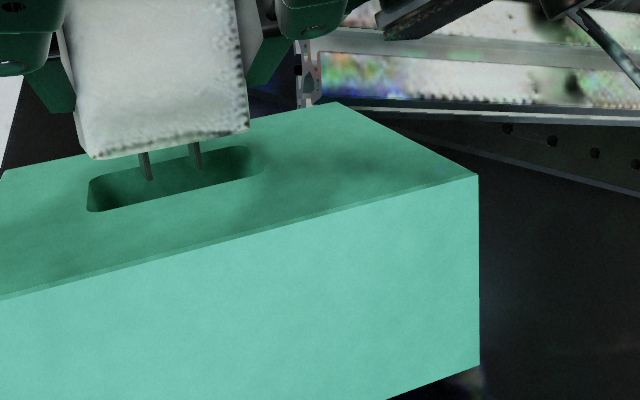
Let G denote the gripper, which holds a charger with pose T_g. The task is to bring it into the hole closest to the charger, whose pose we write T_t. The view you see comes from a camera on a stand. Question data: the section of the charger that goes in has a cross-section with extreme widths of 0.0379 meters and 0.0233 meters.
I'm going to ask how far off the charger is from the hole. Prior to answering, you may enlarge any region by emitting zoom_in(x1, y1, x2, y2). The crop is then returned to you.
zoom_in(20, 0, 380, 360)
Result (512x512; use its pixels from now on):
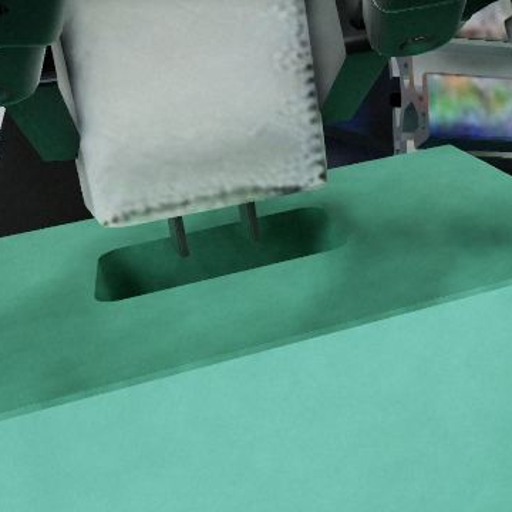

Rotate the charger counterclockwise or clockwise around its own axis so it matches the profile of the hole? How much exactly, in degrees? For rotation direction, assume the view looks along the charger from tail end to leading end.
Clockwise, 11°

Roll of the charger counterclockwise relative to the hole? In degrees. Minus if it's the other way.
11

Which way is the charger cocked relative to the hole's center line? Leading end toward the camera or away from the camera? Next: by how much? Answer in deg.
Toward, 3°

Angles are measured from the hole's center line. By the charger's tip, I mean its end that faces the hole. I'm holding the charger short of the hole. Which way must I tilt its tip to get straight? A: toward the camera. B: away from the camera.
B

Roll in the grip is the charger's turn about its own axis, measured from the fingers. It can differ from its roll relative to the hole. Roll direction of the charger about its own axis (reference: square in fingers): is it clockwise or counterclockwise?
Counterclockwise

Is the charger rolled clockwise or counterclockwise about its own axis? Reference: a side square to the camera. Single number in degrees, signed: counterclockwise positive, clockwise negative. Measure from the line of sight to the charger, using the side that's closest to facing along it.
14
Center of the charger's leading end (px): [217, 245]
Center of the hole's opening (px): [220, 248]
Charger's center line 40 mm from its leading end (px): [176, 4]
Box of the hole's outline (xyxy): [93, 203, 354, 306]
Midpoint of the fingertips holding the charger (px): [195, 86]
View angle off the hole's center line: 71°
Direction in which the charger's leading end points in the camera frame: [0.07, 0.94, 0.34]
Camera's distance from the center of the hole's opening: 14.5 cm
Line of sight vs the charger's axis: 75°

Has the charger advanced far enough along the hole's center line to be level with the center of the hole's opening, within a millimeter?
Yes
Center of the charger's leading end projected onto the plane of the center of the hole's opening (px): [218, 249]
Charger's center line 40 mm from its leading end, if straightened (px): [159, 6]
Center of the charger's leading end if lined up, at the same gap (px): [219, 244]
